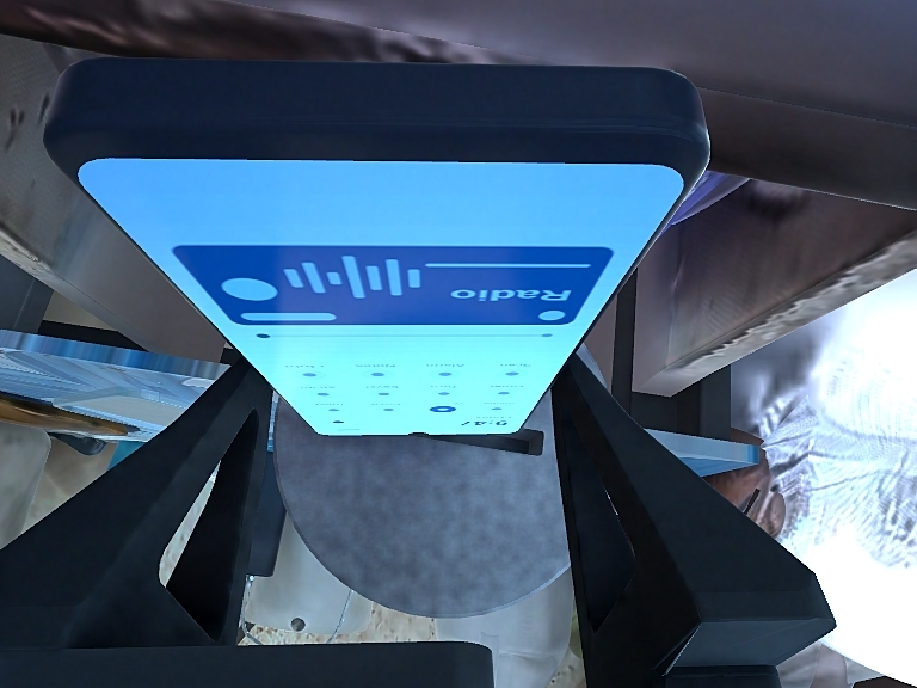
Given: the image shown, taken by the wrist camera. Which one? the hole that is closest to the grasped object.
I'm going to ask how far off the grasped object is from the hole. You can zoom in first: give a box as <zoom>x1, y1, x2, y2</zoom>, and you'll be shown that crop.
<zoom>130, 0, 670, 540</zoom>
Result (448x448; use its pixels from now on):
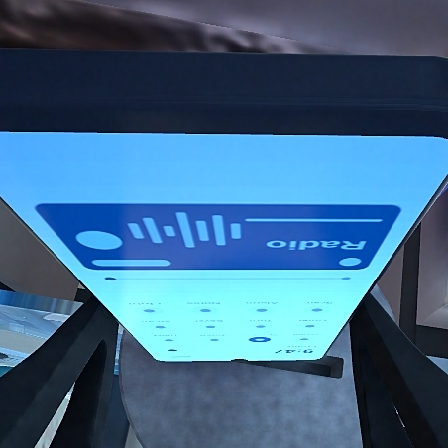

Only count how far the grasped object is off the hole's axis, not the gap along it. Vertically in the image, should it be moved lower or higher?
Higher

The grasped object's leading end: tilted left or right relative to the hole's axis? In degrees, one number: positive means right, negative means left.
4.6

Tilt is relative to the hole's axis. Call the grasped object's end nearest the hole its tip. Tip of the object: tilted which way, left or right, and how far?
4.6° to the right

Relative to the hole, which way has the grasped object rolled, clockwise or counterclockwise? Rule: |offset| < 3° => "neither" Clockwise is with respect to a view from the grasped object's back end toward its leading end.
Counterclockwise

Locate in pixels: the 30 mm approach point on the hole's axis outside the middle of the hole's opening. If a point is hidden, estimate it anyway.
(274, 343)

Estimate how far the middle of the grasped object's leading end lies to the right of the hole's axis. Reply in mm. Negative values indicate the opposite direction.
-13.3

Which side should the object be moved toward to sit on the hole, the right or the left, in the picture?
right

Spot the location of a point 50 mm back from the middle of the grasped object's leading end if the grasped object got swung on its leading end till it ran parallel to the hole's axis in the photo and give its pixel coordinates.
(248, 325)

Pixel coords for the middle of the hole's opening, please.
(266, 356)

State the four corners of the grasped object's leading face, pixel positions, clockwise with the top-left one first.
(164, 342), (314, 340), (315, 361), (162, 362)

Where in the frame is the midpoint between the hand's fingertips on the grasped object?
(234, 300)

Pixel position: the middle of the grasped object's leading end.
(239, 351)

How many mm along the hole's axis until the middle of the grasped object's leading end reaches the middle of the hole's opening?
Unclear when looking along the axis: roughly 0 to 22 mm. A side view would settle it.

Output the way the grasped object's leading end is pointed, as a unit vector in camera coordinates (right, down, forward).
[-0.04, 0.34, 0.94]

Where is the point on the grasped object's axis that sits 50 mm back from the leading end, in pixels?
(236, 319)

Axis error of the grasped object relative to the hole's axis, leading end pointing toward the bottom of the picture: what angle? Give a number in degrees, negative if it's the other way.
2.2

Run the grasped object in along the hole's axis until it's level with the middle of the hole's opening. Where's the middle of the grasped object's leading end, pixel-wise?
(237, 357)

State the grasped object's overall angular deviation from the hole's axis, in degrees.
5.1°
